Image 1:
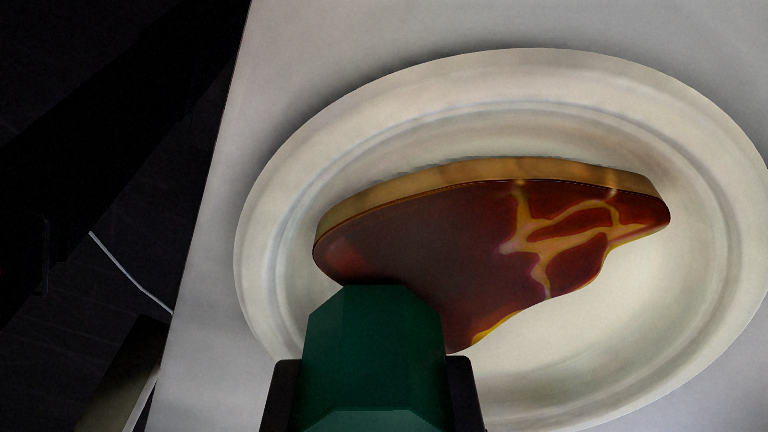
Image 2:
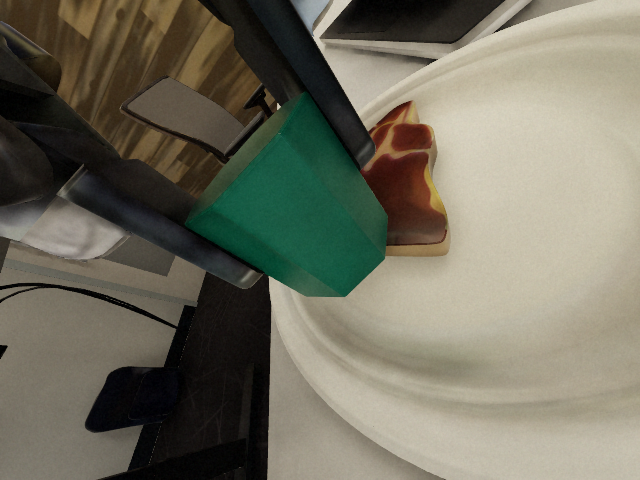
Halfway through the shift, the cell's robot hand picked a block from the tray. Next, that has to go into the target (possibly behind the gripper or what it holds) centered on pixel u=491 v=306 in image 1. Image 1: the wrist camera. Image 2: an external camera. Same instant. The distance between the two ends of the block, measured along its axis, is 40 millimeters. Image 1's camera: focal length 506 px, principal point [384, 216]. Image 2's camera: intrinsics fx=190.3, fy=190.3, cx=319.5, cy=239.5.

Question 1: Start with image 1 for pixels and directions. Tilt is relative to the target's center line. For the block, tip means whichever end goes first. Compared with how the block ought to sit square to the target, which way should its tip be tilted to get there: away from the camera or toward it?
Toward it

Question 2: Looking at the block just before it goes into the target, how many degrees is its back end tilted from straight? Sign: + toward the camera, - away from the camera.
+6°

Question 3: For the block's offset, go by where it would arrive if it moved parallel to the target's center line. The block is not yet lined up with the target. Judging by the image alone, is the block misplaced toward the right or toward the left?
Toward the left

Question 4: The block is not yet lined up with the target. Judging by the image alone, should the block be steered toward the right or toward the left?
Toward the right

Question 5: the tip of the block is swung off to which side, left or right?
left

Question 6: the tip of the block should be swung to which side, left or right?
right

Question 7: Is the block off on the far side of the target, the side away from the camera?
Yes

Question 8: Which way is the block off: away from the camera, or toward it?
away

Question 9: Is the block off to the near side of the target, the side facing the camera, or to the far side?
far
